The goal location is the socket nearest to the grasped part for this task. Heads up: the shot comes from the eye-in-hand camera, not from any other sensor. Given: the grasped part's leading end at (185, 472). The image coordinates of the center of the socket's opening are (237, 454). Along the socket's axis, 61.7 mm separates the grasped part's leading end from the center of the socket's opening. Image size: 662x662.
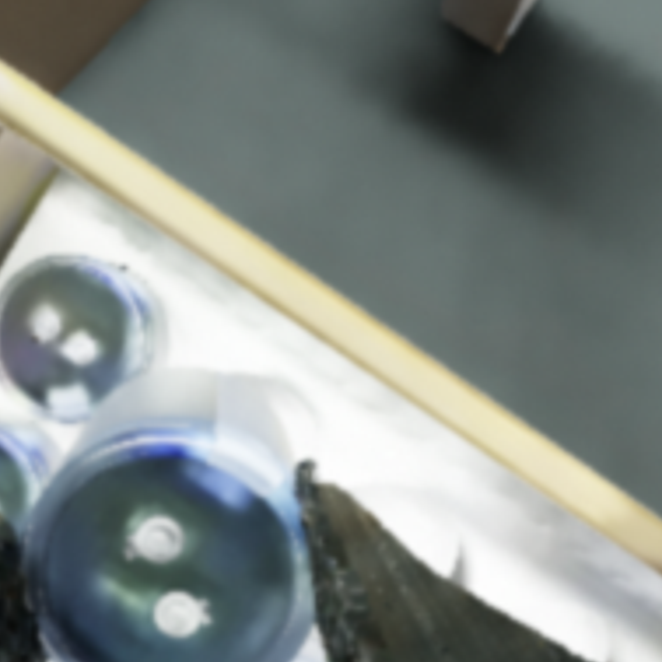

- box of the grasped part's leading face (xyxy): [77, 364, 295, 576]
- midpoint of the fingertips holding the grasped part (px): (166, 536)
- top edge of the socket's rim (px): (237, 371)
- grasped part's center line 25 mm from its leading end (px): (178, 517)
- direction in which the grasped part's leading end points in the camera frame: [0.05, -0.19, 0.98]
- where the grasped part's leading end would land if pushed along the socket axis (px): (231, 440)
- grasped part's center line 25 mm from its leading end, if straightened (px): (155, 493)

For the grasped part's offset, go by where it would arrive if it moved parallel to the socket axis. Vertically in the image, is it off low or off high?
High

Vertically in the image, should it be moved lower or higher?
Lower

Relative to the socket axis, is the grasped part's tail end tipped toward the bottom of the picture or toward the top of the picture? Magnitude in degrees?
8° down

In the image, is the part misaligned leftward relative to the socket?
Yes

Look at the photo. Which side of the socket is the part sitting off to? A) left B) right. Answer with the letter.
A

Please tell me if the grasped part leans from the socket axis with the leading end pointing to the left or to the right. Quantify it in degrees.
8° left
